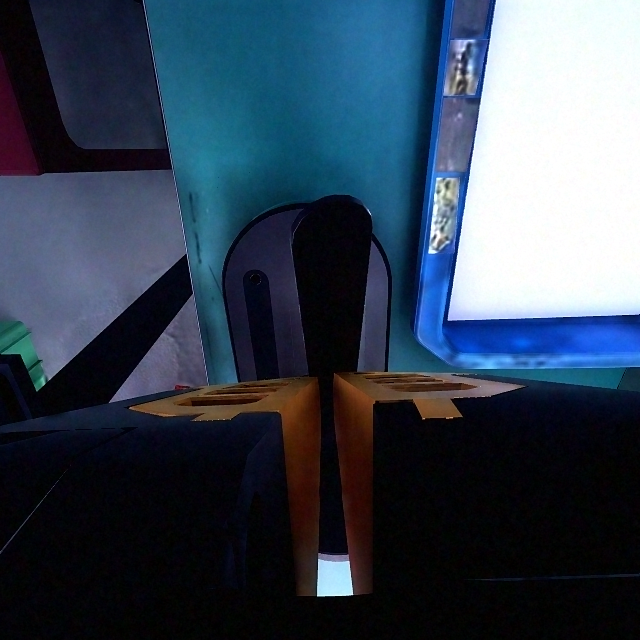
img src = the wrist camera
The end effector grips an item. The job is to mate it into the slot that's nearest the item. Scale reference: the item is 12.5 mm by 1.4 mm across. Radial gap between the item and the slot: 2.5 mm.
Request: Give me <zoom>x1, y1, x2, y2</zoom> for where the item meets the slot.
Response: <zoom>270, 360, 410, 500</zoom>
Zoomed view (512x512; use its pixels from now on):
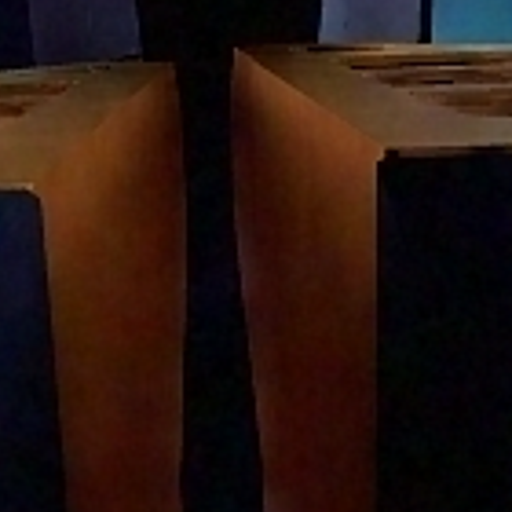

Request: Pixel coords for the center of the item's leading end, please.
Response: [234, 301]

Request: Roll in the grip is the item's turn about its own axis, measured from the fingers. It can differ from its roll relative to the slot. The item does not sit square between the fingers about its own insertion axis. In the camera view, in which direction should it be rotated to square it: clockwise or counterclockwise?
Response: Clockwise

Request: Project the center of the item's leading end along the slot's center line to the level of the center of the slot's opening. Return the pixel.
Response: [234, 337]

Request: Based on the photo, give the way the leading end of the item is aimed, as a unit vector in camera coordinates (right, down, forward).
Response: [0.03, 0.56, 0.83]

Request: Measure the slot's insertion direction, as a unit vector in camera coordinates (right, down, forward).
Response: [0.04, 0.62, 0.78]

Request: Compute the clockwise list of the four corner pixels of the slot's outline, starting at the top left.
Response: [161, 355], [315, 349], [320, 408], [162, 414]

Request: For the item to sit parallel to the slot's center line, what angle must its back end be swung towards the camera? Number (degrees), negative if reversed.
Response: -4.8

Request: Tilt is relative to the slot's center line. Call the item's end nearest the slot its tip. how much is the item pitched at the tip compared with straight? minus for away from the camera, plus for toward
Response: -4.8°

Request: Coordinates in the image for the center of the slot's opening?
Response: [240, 381]

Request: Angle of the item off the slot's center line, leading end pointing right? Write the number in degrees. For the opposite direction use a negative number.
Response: -0.3

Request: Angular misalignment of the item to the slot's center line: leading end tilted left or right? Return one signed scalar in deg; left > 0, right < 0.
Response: 0.3

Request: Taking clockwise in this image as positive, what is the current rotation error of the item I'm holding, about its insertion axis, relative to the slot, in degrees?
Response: -14.1°

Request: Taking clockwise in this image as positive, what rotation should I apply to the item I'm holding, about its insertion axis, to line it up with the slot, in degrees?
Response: +14.1°

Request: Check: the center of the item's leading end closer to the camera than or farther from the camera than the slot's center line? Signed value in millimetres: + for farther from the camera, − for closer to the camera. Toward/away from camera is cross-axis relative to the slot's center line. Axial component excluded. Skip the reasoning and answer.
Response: 4.9

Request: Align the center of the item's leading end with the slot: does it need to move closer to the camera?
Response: yes

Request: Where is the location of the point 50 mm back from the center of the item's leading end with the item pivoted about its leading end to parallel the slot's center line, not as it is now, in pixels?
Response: [227, 69]

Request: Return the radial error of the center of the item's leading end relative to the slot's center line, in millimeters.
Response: 4.9 mm
